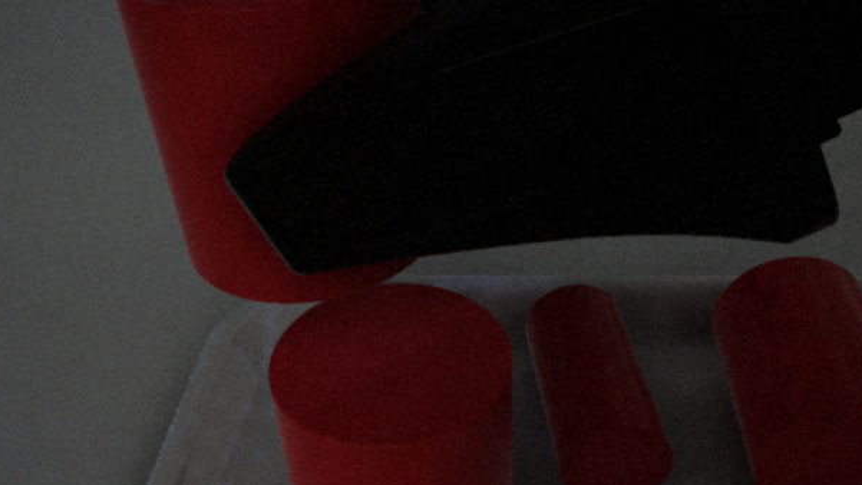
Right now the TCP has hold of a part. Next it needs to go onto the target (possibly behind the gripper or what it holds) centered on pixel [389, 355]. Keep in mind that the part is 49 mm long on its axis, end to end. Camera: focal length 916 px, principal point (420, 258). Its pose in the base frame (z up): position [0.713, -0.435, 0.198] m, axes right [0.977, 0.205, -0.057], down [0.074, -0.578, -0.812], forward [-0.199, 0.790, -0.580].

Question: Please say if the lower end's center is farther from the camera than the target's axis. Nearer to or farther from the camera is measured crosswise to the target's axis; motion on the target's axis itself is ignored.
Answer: Yes

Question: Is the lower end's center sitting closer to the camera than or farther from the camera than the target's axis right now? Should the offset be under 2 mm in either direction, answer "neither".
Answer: Farther

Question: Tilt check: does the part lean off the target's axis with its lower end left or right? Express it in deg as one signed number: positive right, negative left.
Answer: +1.7

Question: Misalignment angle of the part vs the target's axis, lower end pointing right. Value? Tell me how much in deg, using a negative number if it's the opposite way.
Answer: +1.7

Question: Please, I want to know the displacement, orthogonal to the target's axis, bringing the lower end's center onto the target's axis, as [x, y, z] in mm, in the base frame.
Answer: [13.9, -7.5, 0.0]

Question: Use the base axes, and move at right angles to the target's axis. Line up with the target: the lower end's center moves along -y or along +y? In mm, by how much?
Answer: 7.5 mm -y

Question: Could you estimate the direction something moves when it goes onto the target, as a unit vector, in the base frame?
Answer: [0.00, 0.00, -1.00]

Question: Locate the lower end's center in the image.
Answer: (314, 226)

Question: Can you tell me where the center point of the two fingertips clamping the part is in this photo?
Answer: (287, 123)

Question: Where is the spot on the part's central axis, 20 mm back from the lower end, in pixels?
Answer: (296, 127)

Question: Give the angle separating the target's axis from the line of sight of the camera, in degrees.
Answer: 48.7

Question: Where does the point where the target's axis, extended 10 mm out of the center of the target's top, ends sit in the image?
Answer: (385, 313)

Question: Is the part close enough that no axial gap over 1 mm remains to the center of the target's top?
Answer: No

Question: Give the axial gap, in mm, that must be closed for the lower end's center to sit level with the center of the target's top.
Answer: 22.5 mm

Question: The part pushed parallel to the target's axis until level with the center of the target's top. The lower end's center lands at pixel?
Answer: (328, 323)

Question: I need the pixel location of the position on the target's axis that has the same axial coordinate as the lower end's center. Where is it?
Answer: (379, 256)
